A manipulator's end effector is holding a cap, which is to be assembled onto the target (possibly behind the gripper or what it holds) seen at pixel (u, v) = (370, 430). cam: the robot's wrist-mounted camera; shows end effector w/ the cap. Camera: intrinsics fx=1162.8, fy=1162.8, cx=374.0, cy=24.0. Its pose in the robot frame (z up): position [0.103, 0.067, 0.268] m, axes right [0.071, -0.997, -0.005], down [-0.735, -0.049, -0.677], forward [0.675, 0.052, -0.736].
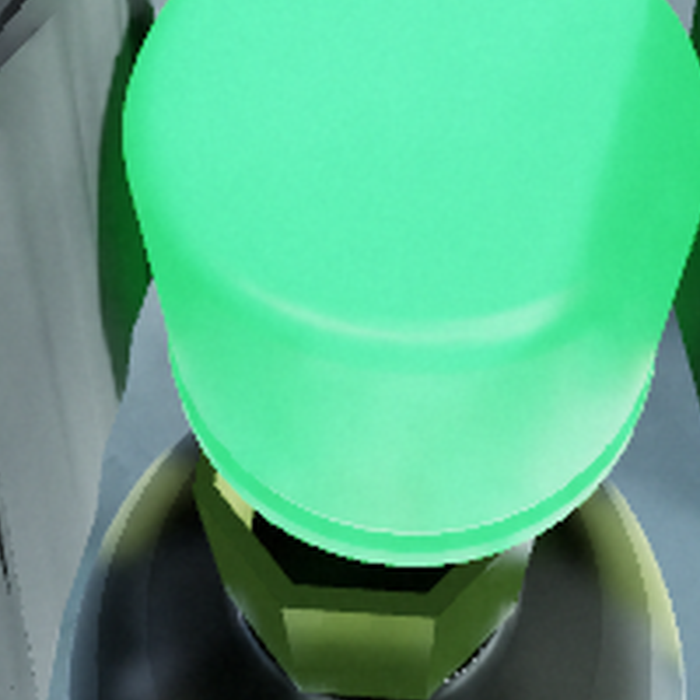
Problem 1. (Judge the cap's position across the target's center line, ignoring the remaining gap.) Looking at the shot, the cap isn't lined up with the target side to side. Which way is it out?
Right

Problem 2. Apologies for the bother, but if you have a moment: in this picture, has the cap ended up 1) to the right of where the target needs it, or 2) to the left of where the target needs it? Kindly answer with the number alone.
1

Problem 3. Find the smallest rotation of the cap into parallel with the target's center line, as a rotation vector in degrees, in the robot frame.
[0, 2, 0]

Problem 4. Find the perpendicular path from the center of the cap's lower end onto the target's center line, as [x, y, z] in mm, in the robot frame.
[-3.1, 2.4, 0.0]

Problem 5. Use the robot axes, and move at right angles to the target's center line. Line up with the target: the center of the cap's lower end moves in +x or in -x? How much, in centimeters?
-x, 0.31 cm

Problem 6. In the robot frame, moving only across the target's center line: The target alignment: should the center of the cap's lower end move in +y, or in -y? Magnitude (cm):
+y, 0.24 cm

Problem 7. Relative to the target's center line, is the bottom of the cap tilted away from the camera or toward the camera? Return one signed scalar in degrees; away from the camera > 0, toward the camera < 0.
2

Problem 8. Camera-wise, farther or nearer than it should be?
Farther

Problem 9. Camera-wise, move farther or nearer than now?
Nearer
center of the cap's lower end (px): [410, 317]
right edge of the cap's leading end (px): [647, 320]
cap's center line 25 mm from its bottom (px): [417, 77]
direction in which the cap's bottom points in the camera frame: [0.01, 0.65, 0.76]
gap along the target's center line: 1.04 cm
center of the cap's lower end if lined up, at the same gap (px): [369, 360]
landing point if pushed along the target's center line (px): [407, 389]
